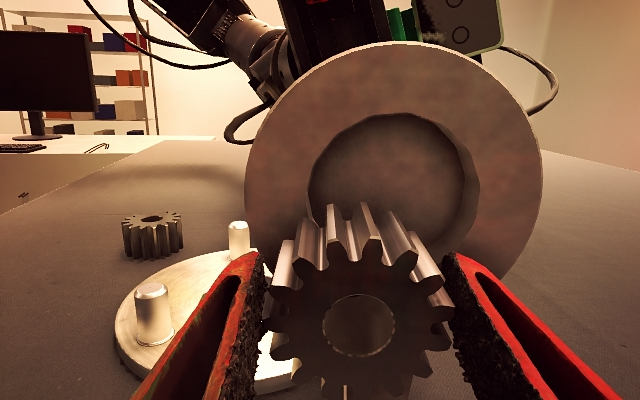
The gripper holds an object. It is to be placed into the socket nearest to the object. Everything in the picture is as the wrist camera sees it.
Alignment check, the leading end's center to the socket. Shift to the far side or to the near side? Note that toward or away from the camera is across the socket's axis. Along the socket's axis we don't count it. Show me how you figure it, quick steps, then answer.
Leading end at (350,272), socket at (392,201)
Gap along the axis ≈ 3.4 mm
Pushed straight in, it lands at (349,267)
Its miss has a component of 51.4 px to the far side
Scale that way ≈ 3.29 px/mm
Offset = 51.4 / 3.29 = 15.6 mm
So: Near side
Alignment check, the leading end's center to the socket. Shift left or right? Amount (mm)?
Right, 17.0 mm
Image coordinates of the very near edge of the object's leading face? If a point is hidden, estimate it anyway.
(327,204)
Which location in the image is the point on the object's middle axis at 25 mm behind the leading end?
(358,325)
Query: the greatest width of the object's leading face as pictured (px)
150 px
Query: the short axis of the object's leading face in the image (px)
135 px
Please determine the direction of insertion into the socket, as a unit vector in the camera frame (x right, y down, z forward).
[0.01, -0.28, 0.96]
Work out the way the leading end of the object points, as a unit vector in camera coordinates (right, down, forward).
[0.01, -0.28, 0.96]
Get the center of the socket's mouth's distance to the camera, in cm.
10.6 cm
